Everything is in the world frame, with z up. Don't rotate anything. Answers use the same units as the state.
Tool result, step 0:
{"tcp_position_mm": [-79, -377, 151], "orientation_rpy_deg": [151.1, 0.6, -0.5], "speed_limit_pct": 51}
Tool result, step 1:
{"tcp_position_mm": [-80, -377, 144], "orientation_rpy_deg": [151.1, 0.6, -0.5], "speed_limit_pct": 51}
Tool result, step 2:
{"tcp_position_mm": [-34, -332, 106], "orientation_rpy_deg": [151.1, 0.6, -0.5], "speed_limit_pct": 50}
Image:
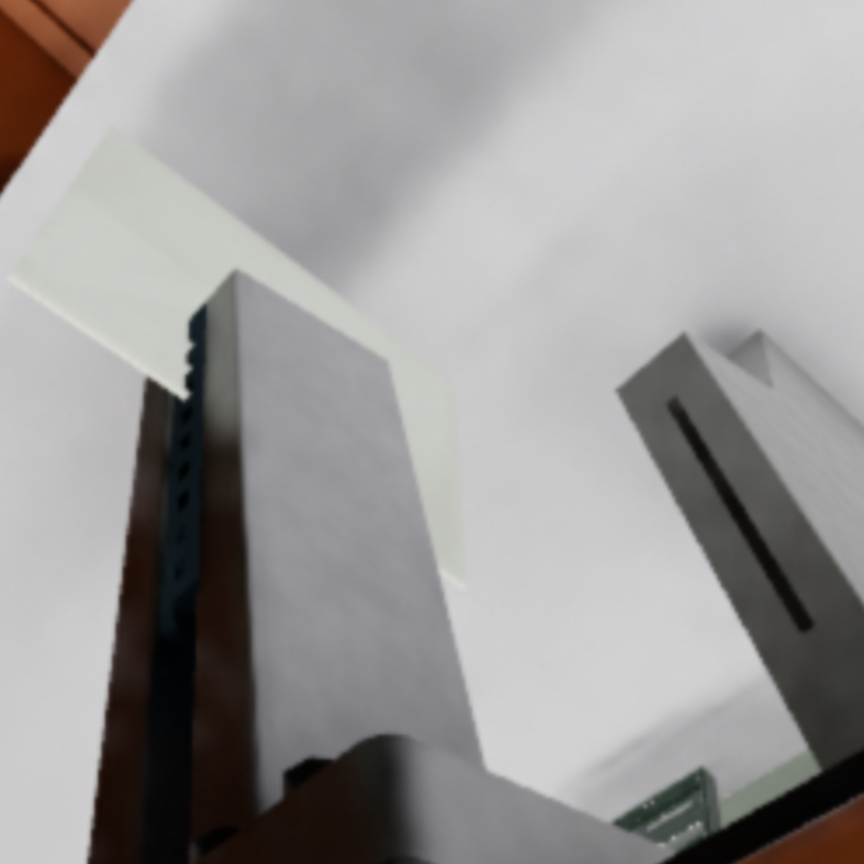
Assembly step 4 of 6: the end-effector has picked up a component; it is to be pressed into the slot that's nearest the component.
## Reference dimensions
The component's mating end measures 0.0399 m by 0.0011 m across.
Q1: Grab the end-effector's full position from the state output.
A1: [-34, -332, 106]

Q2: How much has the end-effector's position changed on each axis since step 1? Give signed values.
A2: [46, 45, -38]
